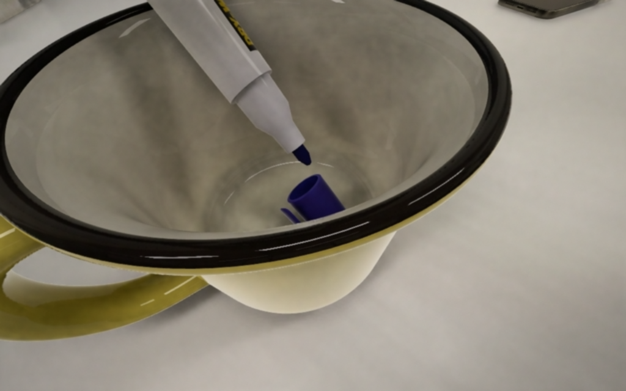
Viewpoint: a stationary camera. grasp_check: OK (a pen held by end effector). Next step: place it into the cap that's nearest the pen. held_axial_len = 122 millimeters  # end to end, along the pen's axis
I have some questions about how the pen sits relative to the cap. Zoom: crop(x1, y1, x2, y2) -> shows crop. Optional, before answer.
crop(260, 70, 410, 220)
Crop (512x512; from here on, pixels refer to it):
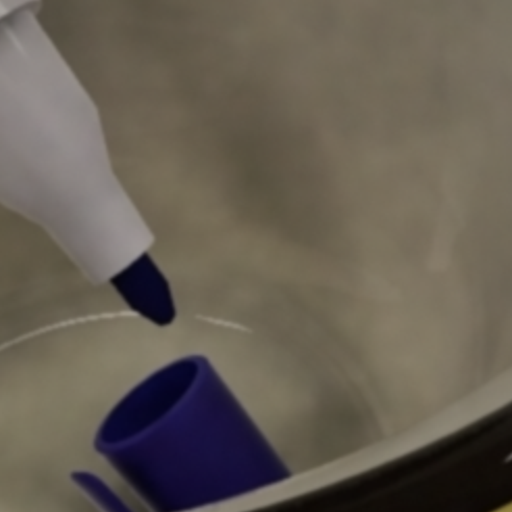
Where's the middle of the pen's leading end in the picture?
(170, 323)
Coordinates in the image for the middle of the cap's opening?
(148, 400)
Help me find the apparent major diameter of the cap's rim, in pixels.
120 px
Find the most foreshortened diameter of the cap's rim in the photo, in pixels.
38 px
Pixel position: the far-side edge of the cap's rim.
(139, 385)
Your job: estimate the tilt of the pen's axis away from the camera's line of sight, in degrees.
76 deg
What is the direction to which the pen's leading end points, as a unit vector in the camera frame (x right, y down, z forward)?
[0.58, 0.73, 0.36]
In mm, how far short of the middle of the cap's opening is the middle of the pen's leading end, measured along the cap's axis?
6.7 mm
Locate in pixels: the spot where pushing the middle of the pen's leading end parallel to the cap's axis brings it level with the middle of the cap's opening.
(210, 374)
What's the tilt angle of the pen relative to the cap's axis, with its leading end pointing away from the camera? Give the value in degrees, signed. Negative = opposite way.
-1
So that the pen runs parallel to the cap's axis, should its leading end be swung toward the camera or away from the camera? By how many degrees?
Away, 1 deg
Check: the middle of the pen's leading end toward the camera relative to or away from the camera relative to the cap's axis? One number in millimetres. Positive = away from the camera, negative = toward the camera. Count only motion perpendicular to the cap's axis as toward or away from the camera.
-5.8
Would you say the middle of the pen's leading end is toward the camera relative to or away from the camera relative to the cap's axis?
Toward
